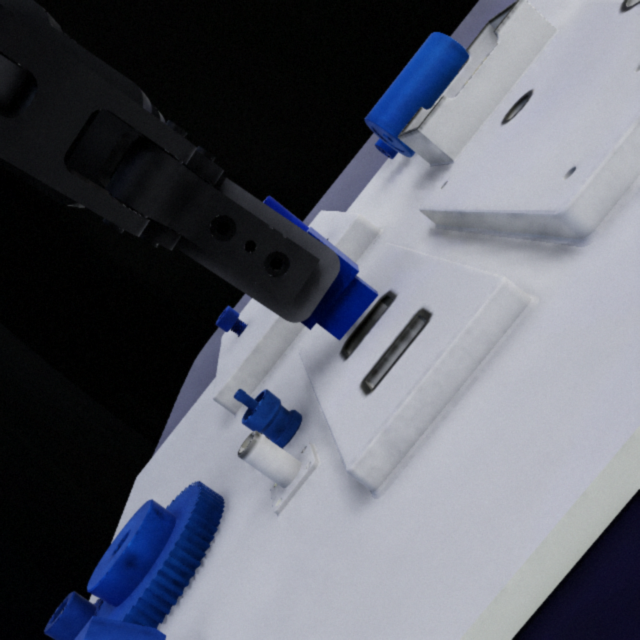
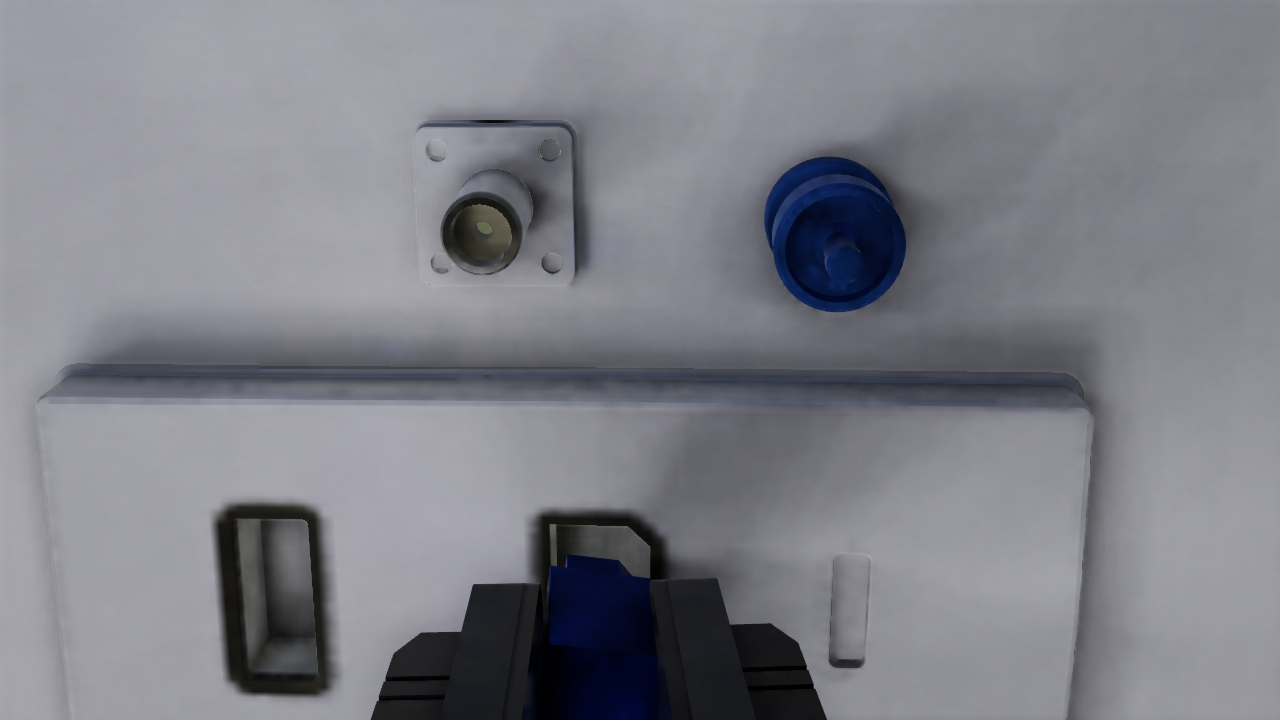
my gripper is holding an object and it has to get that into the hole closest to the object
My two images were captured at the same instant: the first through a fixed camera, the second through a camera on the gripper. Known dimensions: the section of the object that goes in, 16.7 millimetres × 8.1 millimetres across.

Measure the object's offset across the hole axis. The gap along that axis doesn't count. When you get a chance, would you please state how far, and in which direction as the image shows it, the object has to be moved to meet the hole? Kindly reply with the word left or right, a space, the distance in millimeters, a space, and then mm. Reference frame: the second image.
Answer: right 1 mm
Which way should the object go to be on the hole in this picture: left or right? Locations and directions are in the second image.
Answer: right
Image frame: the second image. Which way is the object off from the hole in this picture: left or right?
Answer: left
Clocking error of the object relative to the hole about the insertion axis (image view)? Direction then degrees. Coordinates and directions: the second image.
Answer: CW 8 deg
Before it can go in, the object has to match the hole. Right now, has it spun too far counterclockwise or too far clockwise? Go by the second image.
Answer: clockwise
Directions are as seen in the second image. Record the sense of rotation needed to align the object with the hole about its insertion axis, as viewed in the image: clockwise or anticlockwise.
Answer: anticlockwise
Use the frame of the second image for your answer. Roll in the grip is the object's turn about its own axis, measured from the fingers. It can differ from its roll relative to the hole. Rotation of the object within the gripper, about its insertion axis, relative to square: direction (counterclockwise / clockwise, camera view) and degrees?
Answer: clockwise, 9°
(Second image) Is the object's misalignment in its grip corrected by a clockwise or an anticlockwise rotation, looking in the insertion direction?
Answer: Anticlockwise
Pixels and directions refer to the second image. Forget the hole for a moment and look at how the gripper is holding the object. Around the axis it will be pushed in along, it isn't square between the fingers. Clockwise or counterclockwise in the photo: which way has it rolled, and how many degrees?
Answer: clockwise, 9 degrees
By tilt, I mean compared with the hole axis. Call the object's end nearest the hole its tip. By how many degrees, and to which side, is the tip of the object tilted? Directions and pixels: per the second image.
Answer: 4° to the left
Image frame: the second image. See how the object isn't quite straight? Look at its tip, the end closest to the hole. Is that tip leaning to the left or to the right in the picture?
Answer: Left
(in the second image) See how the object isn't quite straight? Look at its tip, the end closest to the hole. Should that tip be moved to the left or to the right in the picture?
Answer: Right
